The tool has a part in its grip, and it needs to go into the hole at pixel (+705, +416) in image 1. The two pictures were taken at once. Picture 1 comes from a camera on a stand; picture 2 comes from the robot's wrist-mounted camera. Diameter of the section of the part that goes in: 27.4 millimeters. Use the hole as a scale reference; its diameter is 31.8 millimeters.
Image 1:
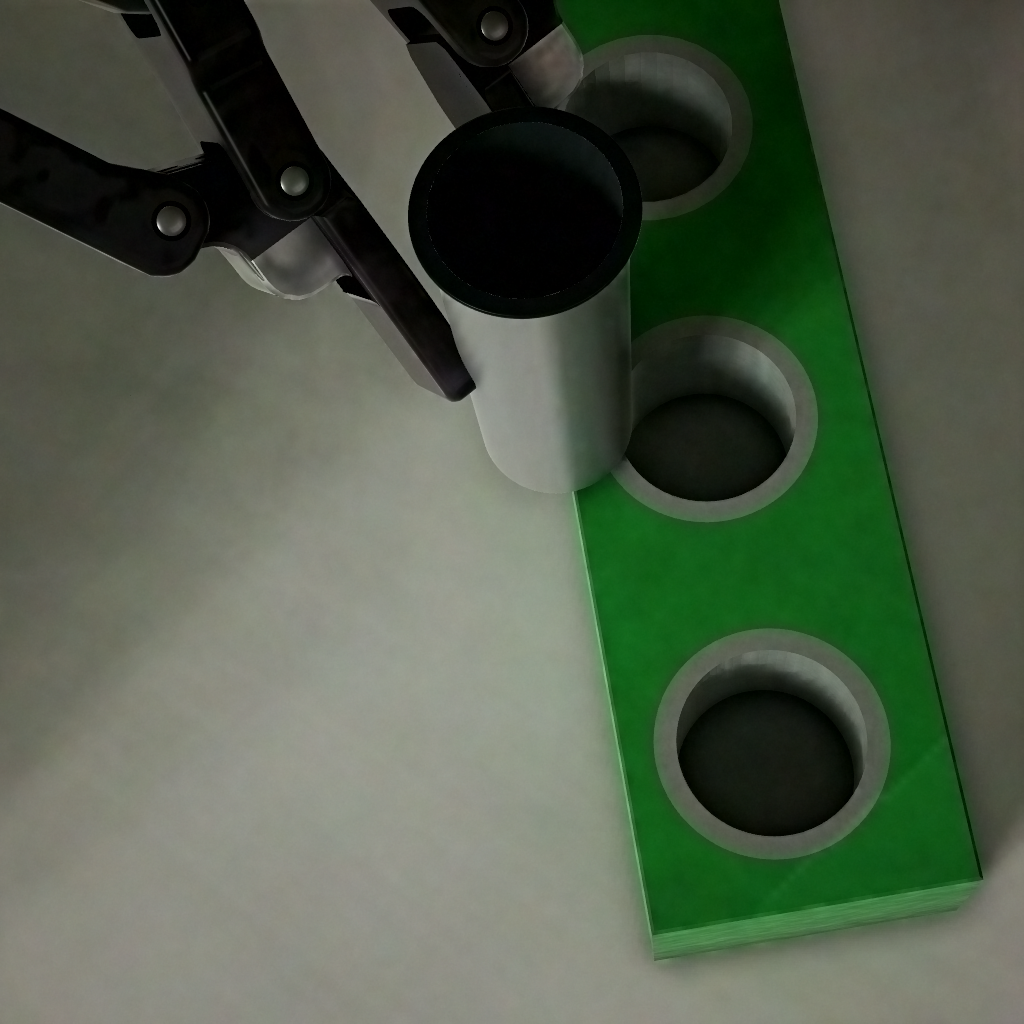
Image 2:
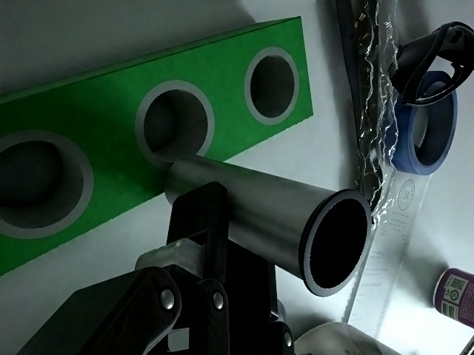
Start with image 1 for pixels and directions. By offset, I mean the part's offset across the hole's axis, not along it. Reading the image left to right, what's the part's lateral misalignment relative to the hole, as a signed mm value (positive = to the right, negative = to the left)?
-26 mm
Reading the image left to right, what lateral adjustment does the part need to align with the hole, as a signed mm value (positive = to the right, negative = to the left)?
+26 mm
